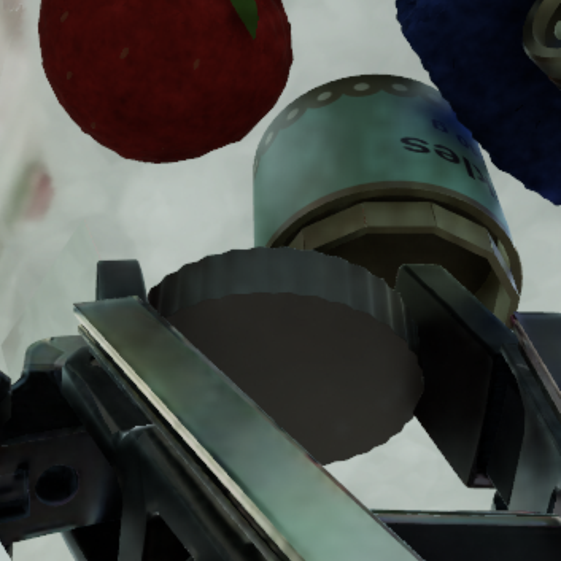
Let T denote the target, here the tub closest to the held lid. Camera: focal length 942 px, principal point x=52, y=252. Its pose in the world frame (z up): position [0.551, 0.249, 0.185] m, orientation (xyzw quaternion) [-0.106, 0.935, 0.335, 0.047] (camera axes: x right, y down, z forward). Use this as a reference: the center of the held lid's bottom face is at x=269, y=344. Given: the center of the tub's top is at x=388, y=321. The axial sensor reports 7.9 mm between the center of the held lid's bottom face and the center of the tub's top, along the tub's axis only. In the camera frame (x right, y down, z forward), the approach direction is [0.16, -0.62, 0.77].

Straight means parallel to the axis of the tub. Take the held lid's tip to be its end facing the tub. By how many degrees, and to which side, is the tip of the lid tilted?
1.7° to the right

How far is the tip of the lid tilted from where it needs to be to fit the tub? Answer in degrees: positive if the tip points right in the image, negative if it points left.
+1.7°

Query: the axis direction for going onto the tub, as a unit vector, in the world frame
[0.00, 0.00, -1.00]

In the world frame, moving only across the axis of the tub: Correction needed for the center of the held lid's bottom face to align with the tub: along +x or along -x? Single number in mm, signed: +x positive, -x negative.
-20.3

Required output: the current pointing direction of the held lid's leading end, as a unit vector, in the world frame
[0.02, -0.12, -0.99]

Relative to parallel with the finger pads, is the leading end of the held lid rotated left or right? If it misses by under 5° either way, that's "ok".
Right

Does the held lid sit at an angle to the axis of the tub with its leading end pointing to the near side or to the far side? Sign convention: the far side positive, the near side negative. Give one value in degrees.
-6.9

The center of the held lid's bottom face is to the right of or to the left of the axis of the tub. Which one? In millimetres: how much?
Left, 20.5 mm

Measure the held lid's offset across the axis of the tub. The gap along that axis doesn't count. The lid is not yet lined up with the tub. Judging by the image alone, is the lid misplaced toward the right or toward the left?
Toward the left
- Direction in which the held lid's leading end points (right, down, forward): [0.16, -0.71, 0.69]
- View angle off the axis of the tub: 42.6°
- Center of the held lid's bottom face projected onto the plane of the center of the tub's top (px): x=268, y=314
